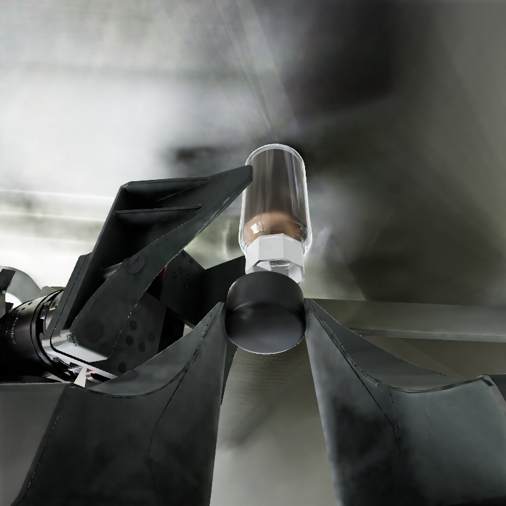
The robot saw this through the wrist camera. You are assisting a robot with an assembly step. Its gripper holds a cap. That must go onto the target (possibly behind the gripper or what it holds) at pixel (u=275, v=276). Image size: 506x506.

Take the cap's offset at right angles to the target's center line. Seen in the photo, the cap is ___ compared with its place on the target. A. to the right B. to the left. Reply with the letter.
B
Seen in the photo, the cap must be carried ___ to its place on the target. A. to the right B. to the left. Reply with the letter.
A
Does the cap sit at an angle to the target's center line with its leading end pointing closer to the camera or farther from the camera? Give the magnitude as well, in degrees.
Farther, 14°
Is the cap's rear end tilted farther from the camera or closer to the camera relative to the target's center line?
Closer
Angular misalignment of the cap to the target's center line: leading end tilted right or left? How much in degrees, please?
0°
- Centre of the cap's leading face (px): [265, 299]
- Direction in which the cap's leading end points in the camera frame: [0.05, -0.61, 0.79]
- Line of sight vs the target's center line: 56°
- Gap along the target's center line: 13.4 mm
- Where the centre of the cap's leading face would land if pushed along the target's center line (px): [265, 276]
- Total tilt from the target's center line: 14°
